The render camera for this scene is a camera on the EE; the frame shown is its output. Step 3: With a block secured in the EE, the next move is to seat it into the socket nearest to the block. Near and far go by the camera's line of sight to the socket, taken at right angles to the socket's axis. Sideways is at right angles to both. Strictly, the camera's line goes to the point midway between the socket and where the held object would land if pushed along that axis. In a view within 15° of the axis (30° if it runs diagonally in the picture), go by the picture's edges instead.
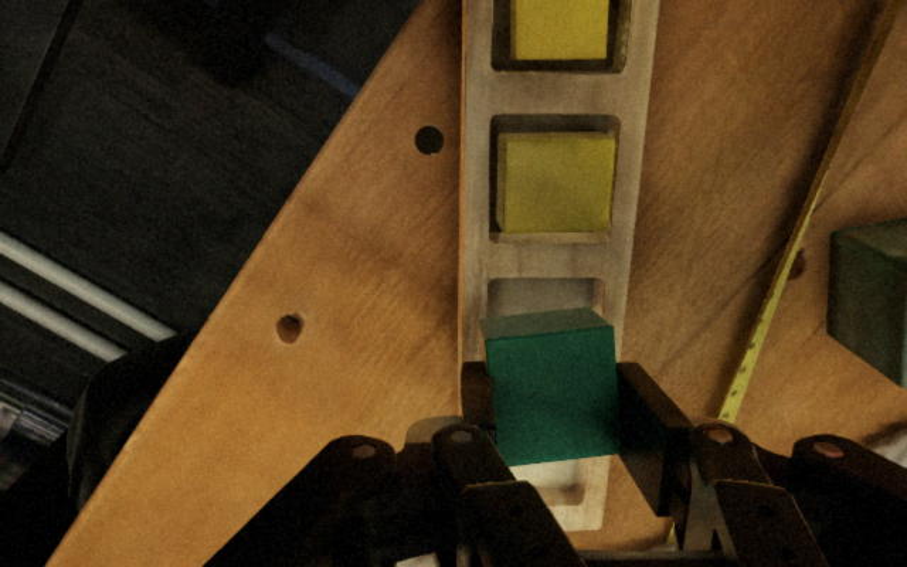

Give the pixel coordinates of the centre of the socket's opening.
(543, 334)

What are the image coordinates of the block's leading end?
(538, 369)

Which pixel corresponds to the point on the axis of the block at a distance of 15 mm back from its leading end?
(548, 387)

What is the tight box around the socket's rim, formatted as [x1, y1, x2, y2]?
[483, 277, 606, 387]

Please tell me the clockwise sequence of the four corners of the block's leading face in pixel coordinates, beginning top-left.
(476, 318), (589, 305), (597, 419), (488, 432)

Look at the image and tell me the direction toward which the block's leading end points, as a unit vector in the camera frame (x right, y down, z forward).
[-0.04, -0.17, 0.98]

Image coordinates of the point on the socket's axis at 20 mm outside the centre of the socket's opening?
(554, 362)

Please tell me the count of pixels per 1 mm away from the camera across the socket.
2.7

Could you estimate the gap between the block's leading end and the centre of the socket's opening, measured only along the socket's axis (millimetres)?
28

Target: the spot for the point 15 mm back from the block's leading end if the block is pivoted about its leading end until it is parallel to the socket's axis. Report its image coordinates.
(547, 397)

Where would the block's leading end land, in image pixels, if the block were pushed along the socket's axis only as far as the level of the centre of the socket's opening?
(524, 328)

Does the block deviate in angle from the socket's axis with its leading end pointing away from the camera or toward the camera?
Away

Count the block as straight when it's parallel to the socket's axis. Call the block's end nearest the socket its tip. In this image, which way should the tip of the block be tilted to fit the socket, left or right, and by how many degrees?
Right, 4.1 degrees

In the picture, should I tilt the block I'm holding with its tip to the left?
No

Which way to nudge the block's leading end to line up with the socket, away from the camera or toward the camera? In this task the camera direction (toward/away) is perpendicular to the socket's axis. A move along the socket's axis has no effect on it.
Away

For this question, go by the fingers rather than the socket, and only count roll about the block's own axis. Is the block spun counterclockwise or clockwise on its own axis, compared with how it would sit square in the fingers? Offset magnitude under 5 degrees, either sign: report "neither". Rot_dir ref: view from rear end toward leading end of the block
Counterclockwise

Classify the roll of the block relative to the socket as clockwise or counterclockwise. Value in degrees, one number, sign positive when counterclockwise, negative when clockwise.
6.2
